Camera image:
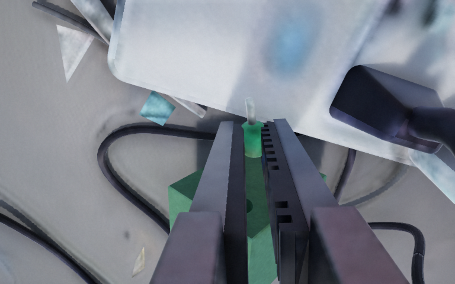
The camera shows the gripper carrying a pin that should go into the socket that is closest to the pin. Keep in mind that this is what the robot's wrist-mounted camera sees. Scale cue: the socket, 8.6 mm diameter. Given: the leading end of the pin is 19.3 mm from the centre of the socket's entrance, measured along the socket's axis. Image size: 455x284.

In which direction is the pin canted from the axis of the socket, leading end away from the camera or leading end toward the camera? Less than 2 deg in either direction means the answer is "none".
none
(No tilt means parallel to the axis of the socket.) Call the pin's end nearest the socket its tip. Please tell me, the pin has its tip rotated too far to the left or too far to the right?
Too far to the right.
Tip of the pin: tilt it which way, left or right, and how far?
10° to the left
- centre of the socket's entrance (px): (239, 205)
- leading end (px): (255, 152)
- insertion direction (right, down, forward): [-0.04, 0.88, 0.47]
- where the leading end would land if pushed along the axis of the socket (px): (250, 205)
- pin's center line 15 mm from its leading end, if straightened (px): (259, 104)
